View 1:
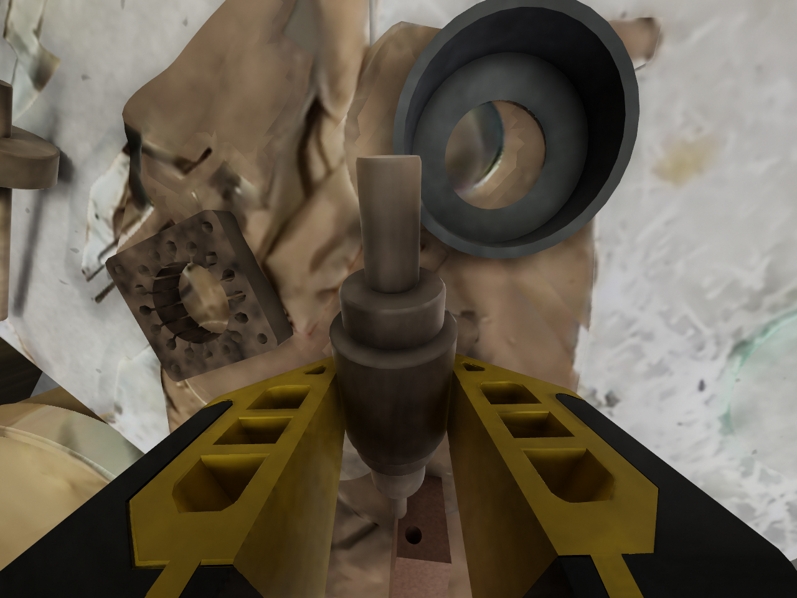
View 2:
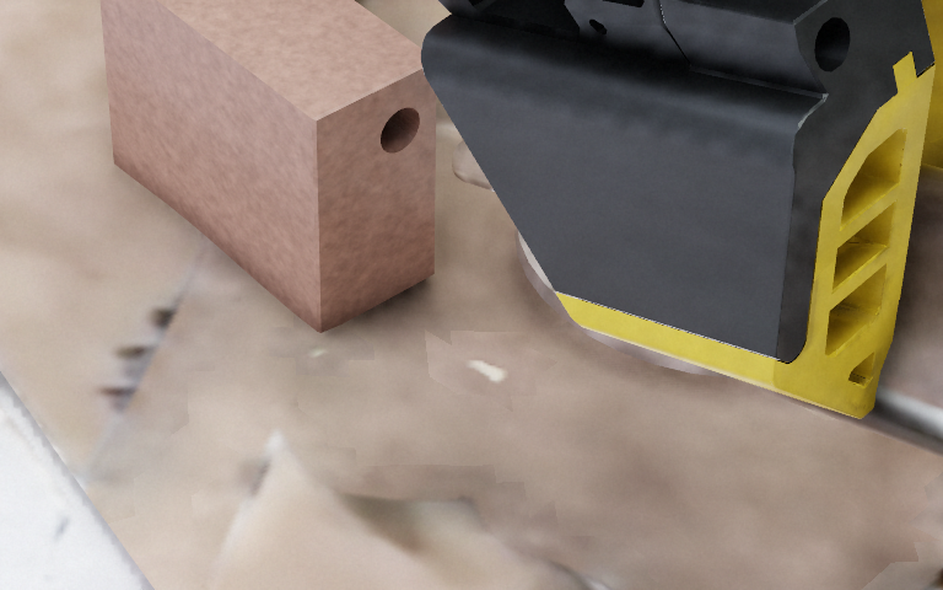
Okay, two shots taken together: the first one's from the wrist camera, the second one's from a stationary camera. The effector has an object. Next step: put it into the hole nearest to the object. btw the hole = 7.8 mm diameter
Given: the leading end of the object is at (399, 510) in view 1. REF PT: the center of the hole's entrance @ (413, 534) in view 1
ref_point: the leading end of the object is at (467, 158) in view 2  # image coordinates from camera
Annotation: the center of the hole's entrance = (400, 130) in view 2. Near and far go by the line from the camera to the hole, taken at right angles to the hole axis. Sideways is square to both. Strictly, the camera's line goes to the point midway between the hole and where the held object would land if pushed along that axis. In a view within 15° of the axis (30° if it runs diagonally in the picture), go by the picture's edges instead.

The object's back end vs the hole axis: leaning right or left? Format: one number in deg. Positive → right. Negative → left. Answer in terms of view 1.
-4
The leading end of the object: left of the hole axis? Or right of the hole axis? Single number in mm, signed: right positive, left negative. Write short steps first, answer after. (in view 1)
Leading end at (399, 510), hole at (413, 534)
Gap along the axis ≈ 7.1 mm
Pushed straight in, it lands at (397, 522)
Its miss has a component of 17.1 px left
Scale that way ≈ 2.21 px/mm
Offset = 17.1 / 2.21 = 7.7 mm
So: -7.7
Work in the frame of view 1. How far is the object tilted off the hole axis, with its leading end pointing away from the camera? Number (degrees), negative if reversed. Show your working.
Leading end at (399, 510)
50 mm back along its center line: (397, 443)
If it were straight, that would be at (410, 417)
The difference has a component of 23.3 px closer to the camera
At about 1.77 px/mm, that's 23.3 / 1.77 = 13.2 mm
Its back end leans asin(13.2 / 50) = 15° that way, so its leading end points farther from the camera
So: +15
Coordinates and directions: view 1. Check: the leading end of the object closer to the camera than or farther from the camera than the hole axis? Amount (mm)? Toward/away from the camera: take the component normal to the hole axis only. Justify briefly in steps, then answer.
View 1: leading end at (399, 510), hole at (413, 534)
View 2: leading end at (467, 158), hole at (400, 130)
Let g be the gap along the axis, d the offset away from view 1's camera, and s the offset to the right in view 1
s ≈ -7.7 mm
In view 1 it looks 7.0 mm out along the axis: 0.59 g + 0.81 d + 0.03 s = 7.0
In view 2 it looks -2.6 mm across the axis (down is positive): 0.72 d + 0.69 s = -2.6
Solving: g = 7.1 mm, d = 3.8 mm
So: 3.8 mm farther
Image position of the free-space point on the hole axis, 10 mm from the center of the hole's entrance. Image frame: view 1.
(415, 517)
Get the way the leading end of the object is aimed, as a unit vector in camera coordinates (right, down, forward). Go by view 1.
[0.02, 0.87, 0.49]
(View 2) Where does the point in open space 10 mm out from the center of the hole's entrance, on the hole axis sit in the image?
(443, 162)
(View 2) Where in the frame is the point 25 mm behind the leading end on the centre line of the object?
(587, 197)
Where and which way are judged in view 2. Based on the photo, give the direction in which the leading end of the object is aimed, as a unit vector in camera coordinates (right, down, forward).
[-0.70, -0.26, 0.66]
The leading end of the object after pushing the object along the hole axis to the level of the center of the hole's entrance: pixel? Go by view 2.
(436, 136)
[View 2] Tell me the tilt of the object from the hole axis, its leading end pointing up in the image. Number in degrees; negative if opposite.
-14
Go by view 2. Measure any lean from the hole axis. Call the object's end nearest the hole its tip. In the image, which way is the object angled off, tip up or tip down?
Tip down
